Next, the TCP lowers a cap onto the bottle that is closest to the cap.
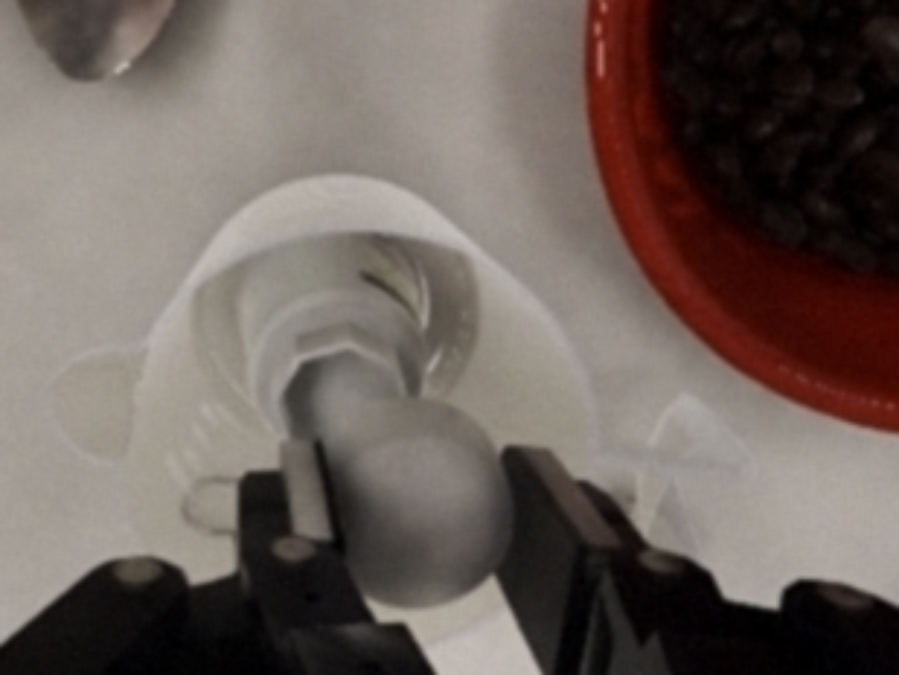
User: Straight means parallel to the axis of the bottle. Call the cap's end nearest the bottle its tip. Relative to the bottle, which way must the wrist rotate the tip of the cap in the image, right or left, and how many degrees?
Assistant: Right, 4.3 degrees
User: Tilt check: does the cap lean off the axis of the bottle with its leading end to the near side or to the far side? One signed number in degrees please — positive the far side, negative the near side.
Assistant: +2.7
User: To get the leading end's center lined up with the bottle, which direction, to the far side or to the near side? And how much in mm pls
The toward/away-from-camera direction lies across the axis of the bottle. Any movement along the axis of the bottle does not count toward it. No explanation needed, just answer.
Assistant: 4.4 mm to the near side
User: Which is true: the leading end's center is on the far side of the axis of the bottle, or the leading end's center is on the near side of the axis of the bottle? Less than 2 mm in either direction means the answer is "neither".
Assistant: far side
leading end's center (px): [403, 490]
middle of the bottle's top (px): [340, 407]
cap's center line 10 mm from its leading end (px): [414, 517]
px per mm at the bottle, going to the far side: 5.0
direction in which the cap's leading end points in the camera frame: [0.01, -0.35, 0.94]
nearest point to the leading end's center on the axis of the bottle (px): [347, 474]
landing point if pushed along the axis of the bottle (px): [389, 422]
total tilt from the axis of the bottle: 5.1°
